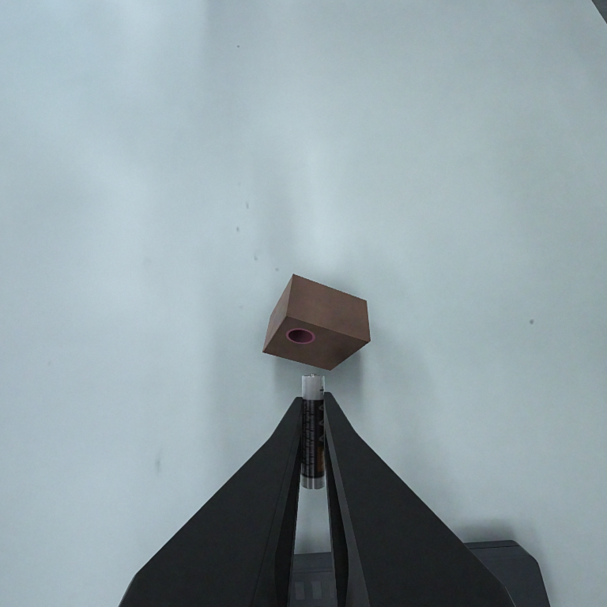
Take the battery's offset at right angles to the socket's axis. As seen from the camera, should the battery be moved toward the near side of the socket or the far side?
near
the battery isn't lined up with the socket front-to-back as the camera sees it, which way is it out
back, away from the camera
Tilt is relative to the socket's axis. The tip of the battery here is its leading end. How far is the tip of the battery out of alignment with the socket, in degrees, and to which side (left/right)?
5 degrees, left
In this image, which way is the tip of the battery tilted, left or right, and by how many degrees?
Left, 5 degrees
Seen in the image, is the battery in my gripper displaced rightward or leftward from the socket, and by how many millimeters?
Rightward, 8 mm
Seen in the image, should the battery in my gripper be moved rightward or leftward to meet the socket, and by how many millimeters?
Leftward, 8 mm
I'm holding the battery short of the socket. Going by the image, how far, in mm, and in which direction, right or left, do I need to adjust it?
8 mm, left
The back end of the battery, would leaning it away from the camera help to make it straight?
No
